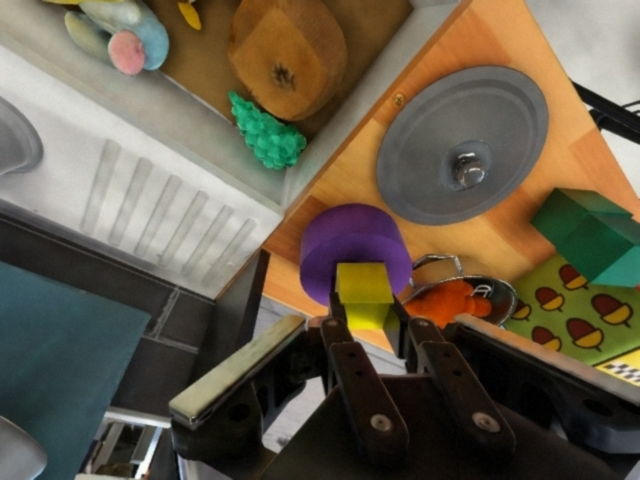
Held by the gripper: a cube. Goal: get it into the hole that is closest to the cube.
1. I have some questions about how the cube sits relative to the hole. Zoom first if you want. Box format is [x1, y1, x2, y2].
[300, 230, 410, 340]
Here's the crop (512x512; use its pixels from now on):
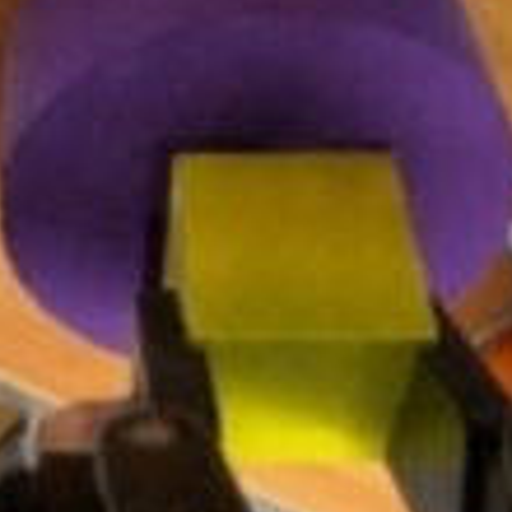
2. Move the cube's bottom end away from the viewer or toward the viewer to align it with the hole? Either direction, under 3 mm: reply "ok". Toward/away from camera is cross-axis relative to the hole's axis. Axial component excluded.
away
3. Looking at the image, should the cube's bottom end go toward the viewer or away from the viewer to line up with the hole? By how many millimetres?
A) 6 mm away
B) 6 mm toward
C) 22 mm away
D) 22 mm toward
A
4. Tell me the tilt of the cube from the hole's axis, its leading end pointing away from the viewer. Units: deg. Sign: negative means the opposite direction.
-5
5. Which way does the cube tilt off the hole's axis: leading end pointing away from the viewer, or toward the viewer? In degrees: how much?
5 deg toward
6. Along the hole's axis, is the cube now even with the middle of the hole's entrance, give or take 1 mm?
no
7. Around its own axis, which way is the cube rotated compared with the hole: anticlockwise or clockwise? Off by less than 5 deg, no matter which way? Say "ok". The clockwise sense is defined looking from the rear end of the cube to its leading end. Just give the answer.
ok
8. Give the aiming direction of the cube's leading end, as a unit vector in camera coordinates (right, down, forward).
[-0.02, -0.70, 0.71]
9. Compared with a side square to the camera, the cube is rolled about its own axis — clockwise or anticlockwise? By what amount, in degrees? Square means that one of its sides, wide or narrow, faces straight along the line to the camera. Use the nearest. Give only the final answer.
12 deg clockwise
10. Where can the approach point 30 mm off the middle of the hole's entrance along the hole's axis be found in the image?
(286, 395)
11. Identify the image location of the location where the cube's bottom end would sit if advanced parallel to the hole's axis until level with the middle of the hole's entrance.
(266, 190)
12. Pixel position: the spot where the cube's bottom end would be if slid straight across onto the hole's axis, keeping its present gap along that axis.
(263, 252)
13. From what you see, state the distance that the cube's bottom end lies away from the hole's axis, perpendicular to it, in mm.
7
